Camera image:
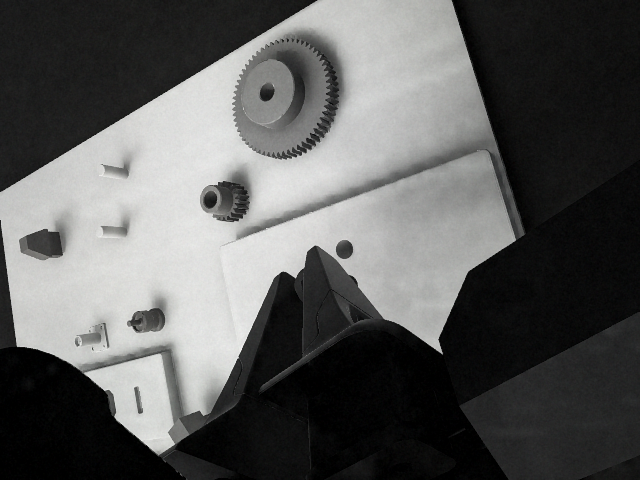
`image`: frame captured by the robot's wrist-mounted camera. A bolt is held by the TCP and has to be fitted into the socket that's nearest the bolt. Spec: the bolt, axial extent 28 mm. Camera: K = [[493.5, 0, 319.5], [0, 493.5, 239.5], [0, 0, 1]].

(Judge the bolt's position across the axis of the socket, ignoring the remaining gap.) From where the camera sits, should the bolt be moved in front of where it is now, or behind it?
behind

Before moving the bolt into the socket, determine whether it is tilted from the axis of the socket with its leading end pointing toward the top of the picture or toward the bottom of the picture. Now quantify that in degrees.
Unclear from this view: probably between 20.0° up and 11.0° down. I'd look again from closer, or from another side.

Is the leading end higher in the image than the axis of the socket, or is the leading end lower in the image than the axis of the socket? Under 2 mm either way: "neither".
Lower

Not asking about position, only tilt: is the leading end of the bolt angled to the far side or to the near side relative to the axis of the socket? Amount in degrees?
Hard to tell from this view: somewhere between 22.0° to the near side and 9.0° to the far side. I'd look again from closer, or from another side.
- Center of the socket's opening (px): (344,249)
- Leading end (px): (348,285)
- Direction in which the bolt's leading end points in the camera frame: [0.50, 0.09, 0.86]
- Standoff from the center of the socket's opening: 41.4 mm
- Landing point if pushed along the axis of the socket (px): (388,281)
